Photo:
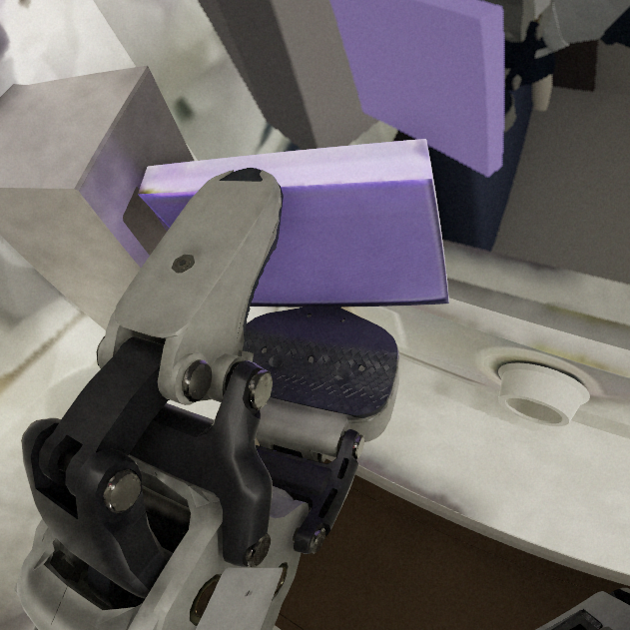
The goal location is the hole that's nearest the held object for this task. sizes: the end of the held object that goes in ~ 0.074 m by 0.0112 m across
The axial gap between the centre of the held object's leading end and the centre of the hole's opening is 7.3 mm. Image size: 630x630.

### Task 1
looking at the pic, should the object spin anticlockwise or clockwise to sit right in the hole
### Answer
clockwise

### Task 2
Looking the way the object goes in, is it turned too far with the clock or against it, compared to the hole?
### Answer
Against it

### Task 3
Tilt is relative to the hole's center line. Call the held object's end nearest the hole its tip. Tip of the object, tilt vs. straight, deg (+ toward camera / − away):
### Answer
-6.7°

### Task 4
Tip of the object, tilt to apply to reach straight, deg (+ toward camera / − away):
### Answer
6.7°

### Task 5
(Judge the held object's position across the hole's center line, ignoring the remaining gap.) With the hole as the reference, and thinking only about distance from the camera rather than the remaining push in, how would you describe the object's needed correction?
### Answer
Closer to the camera

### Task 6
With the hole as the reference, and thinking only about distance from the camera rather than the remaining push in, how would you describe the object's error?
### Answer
Further from the camera than the target
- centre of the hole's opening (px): (178, 269)
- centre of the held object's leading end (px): (201, 247)
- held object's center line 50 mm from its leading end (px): (345, 241)
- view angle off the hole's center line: 61.2 degrees
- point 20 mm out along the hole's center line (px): (232, 274)
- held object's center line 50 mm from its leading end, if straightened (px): (348, 255)
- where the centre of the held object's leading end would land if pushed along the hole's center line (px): (182, 245)
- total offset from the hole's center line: 0.85 cm
